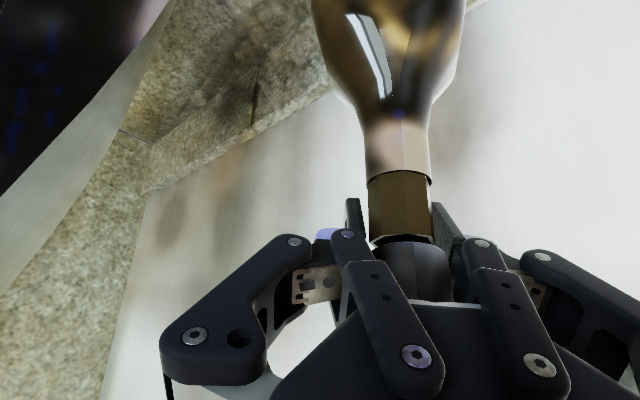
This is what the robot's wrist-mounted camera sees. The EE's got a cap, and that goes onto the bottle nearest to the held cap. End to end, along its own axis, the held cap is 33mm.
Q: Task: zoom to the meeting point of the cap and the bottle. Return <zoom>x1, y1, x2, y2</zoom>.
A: <zoom>340, 210, 460, 330</zoom>
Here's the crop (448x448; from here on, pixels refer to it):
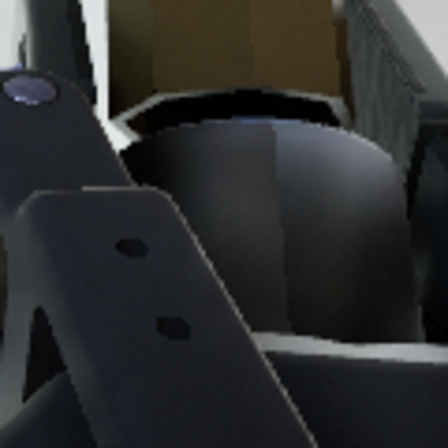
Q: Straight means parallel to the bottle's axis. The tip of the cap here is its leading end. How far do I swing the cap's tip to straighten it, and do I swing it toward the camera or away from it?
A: 9°, toward the camera
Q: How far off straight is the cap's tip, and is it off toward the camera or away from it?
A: 9°, away from the camera
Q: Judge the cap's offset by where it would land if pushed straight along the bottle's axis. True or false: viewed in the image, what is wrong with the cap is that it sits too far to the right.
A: True
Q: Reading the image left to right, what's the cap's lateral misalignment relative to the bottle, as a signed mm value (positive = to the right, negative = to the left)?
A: +0.9 mm
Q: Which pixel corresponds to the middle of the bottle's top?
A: [232, 124]
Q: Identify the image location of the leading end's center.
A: [244, 176]
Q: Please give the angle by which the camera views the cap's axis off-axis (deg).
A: 67
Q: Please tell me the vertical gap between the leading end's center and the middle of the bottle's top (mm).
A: 5.5
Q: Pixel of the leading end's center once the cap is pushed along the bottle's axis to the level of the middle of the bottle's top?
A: [241, 125]
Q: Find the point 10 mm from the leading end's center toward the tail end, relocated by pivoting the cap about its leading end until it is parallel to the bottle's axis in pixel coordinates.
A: [251, 273]
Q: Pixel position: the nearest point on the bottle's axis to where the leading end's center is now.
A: [235, 175]
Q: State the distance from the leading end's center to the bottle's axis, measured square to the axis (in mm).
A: 1.0
